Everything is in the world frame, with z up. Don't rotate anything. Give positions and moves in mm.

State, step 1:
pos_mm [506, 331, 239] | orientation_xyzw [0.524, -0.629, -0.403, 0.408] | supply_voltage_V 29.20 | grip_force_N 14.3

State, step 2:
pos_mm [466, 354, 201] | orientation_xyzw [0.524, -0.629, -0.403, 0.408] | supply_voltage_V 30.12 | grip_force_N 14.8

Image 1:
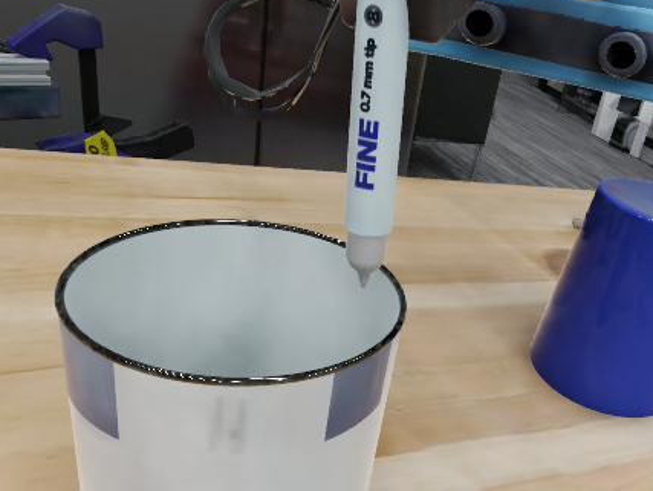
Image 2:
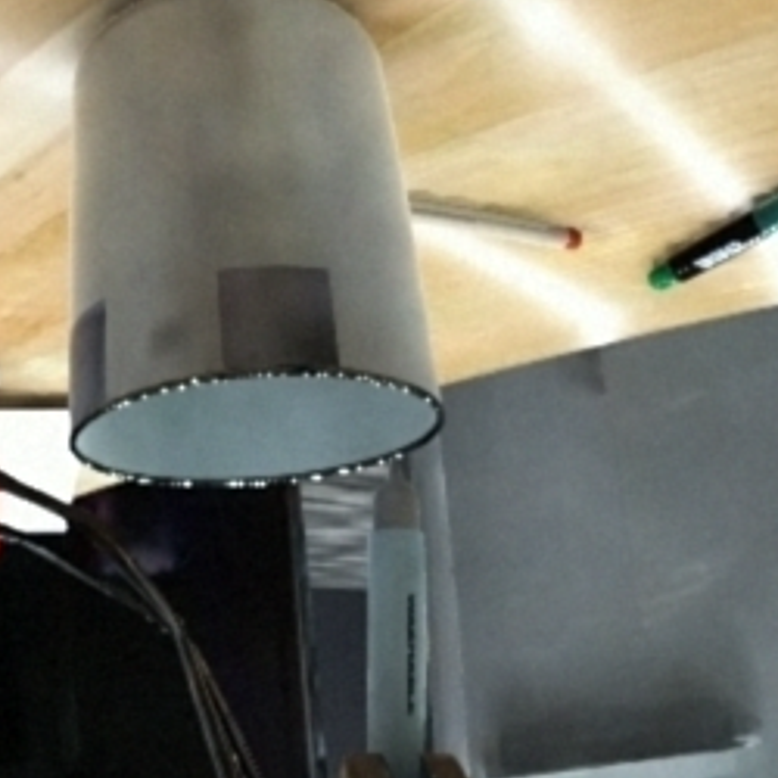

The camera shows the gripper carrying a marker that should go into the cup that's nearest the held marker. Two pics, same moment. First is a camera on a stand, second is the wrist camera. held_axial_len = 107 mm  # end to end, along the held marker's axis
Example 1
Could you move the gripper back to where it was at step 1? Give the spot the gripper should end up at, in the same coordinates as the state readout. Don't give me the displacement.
[506, 331, 239]

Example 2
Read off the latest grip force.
14.8 N
